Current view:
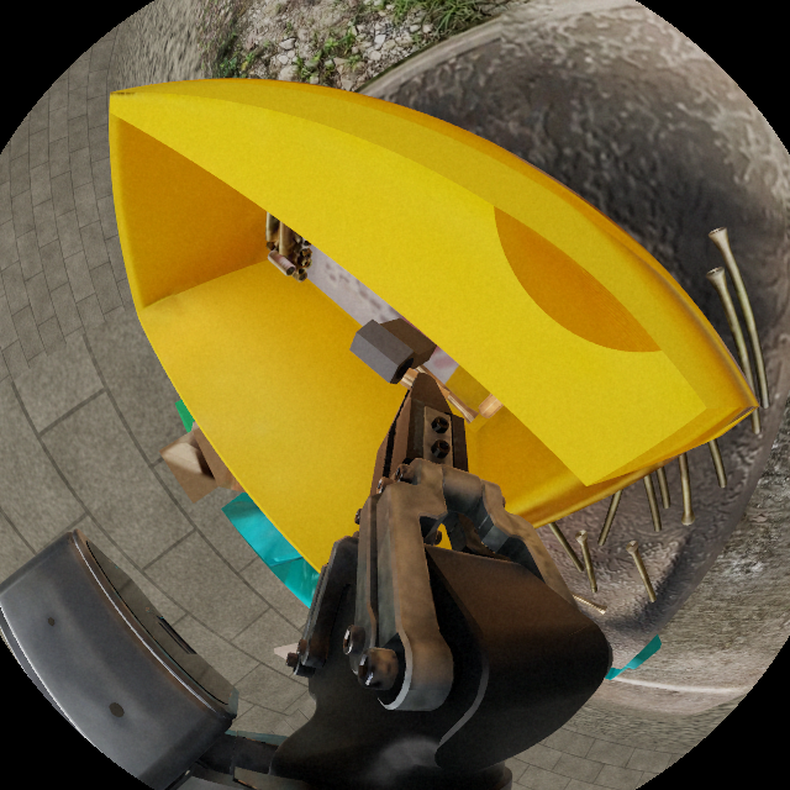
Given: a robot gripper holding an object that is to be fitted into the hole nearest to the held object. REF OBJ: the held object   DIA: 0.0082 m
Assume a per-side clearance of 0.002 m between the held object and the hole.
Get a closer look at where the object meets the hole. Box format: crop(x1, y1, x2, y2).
crop(350, 290, 480, 420)
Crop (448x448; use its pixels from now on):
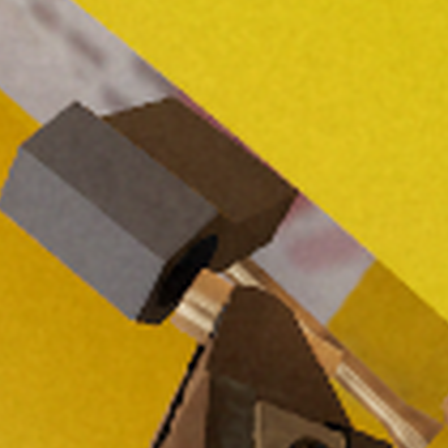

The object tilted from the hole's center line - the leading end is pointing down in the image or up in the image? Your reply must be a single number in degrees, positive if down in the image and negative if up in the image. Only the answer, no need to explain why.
8

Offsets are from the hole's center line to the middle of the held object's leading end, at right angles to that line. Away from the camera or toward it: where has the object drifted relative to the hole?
Toward it

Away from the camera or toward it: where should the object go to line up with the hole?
Away from it

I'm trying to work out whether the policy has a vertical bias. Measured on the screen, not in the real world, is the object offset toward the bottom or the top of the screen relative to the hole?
Bottom

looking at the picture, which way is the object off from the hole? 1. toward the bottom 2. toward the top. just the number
1

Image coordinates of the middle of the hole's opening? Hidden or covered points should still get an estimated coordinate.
(187, 271)

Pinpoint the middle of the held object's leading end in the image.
(187, 295)

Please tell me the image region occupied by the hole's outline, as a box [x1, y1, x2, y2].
[155, 234, 218, 308]

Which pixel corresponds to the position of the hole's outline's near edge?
(176, 262)

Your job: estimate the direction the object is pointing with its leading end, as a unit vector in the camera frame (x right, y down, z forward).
[-0.85, -0.53, 0.05]

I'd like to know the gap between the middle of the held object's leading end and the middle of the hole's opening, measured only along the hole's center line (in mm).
3.0

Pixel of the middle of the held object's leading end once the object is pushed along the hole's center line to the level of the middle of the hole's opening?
(170, 281)
